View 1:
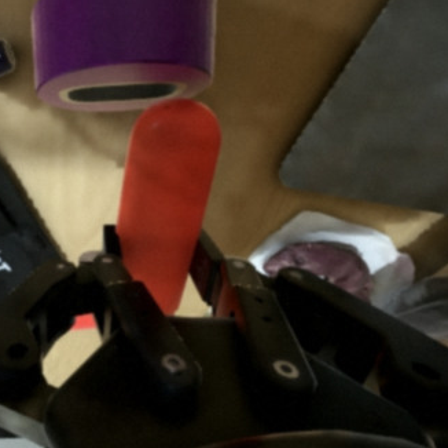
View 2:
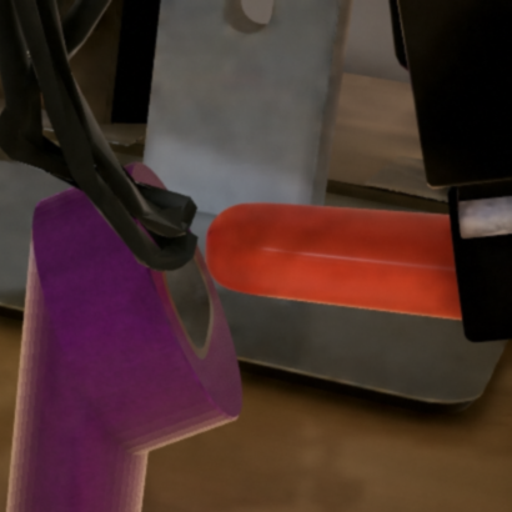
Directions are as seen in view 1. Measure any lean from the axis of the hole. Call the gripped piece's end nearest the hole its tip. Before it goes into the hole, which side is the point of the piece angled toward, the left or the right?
It's angled toward the right.
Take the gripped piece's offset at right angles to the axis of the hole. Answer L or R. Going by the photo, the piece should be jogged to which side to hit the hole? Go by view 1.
L
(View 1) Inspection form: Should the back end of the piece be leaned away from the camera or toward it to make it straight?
The back end should be leaned 26° toward the camera.
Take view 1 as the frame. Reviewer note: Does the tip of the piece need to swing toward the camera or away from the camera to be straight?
The tip needs to swing 26° away from the camera.
